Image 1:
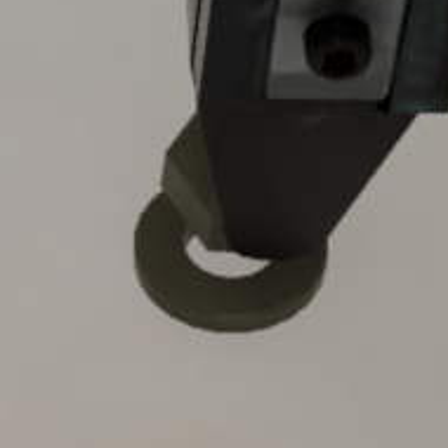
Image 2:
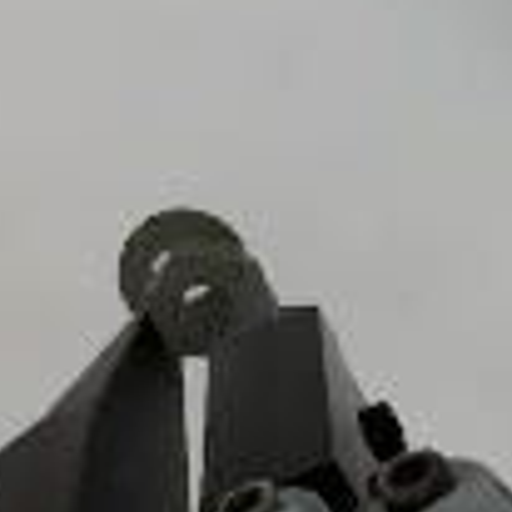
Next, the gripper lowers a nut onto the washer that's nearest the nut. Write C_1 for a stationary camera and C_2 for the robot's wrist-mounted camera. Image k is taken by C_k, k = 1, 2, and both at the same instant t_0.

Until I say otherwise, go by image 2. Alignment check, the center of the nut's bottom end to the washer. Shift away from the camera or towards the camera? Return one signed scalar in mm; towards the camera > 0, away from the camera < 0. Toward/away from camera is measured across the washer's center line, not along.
0.1
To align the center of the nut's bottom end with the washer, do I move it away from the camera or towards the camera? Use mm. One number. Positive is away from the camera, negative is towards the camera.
-0.1
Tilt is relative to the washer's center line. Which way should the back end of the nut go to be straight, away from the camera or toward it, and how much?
Toward the camera, 5.6 degrees.
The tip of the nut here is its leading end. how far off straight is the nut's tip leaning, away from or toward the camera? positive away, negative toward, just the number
-5.6°
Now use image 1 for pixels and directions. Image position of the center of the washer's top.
[230, 240]
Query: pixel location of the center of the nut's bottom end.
[249, 195]
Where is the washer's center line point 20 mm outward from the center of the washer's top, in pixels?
[236, 91]
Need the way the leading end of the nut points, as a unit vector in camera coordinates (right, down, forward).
[-0.12, 0.58, 0.81]
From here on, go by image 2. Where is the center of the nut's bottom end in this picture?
[207, 287]
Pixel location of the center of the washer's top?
[183, 276]
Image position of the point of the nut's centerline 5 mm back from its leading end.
[206, 306]
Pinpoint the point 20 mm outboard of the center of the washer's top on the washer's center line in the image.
[176, 341]
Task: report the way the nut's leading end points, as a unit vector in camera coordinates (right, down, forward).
[-0.03, -0.38, 0.92]
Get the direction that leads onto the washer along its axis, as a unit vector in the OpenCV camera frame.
[-0.04, -0.29, 0.96]
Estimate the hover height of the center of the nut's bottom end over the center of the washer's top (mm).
3.0 mm
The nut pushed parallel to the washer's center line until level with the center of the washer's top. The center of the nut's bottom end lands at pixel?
[207, 278]
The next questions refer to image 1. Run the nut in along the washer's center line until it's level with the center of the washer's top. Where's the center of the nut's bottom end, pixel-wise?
[248, 217]
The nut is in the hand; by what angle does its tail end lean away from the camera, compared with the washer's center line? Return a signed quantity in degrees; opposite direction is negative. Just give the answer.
-2.4
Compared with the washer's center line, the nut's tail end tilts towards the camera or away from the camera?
towards
